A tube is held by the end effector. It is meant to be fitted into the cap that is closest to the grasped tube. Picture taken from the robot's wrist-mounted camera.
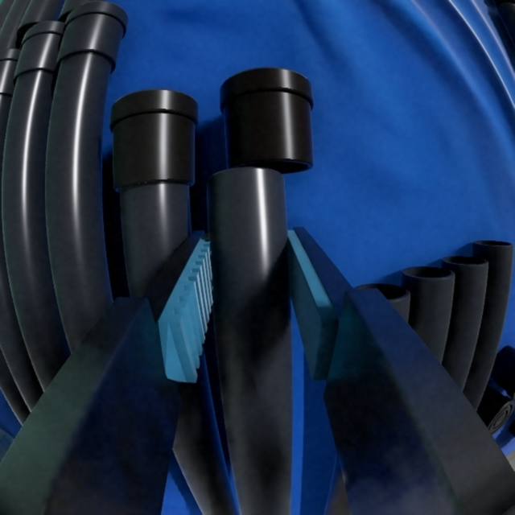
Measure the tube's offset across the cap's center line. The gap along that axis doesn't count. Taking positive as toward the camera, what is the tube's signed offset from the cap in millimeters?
+3.5 mm
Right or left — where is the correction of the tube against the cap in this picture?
Right
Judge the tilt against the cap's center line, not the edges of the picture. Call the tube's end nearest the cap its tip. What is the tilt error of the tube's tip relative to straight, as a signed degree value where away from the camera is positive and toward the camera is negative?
+9°
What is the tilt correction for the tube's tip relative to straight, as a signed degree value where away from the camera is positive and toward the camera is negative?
-9°
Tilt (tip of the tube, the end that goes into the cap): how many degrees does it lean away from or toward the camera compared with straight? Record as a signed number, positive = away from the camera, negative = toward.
9°
